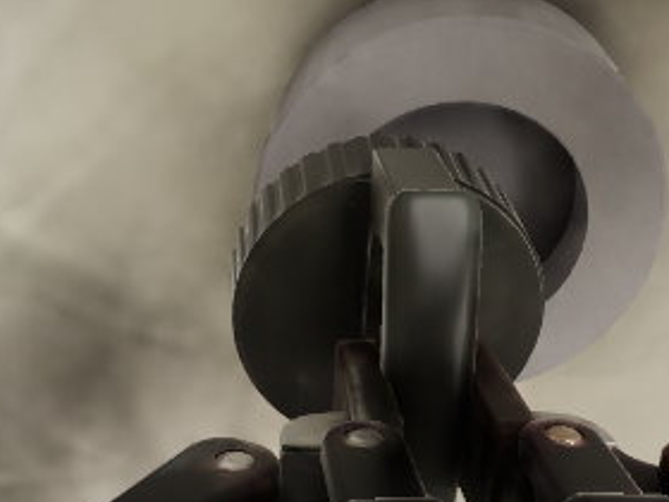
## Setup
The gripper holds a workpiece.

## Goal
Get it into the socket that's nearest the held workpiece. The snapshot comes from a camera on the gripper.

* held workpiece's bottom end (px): [377, 276]
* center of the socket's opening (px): [454, 228]
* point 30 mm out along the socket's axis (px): [462, 282]
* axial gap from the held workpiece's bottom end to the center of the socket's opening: 37.4 mm
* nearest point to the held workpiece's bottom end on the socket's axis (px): [464, 297]
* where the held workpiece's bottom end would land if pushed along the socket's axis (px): [378, 209]

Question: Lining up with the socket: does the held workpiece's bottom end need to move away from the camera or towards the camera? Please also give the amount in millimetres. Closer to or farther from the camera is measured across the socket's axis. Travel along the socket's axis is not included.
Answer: 7.4 mm away

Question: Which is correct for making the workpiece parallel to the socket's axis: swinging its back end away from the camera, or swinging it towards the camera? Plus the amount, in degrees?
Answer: 1° away

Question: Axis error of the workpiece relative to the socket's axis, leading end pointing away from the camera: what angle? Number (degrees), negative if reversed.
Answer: 1

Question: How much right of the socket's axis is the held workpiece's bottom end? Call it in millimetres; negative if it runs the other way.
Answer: -20.2
